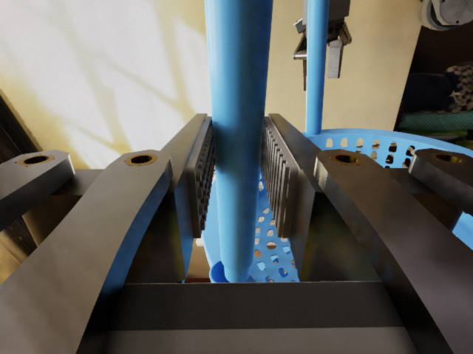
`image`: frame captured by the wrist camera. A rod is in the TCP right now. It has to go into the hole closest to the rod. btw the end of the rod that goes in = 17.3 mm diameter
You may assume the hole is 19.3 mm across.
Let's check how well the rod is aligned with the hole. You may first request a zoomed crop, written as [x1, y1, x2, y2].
[160, 190, 280, 310]
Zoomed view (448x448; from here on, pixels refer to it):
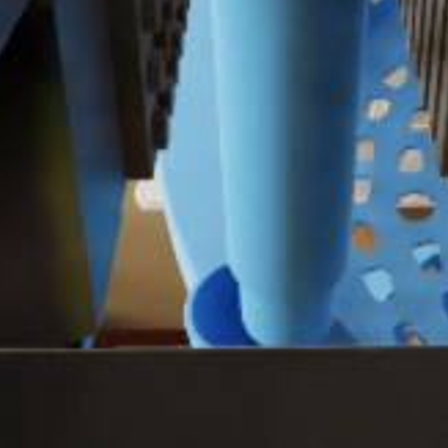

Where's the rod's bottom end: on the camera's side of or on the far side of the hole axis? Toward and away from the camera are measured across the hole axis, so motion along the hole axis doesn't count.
camera's side

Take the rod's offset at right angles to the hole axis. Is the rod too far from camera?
No

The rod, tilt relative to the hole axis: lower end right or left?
left

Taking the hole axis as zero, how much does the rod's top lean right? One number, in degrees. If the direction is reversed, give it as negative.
7

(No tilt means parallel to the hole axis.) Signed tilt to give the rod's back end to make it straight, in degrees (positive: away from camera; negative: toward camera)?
+4°

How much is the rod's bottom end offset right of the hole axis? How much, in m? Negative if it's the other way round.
0.0080

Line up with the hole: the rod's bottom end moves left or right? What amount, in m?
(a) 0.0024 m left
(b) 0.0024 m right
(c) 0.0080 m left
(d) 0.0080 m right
c
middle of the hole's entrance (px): (242, 303)
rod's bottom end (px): (288, 310)
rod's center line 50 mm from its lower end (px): (289, 121)
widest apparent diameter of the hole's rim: 102 px
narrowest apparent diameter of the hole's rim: 86 px
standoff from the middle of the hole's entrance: 0.0033 m
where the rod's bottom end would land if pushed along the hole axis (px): (290, 321)
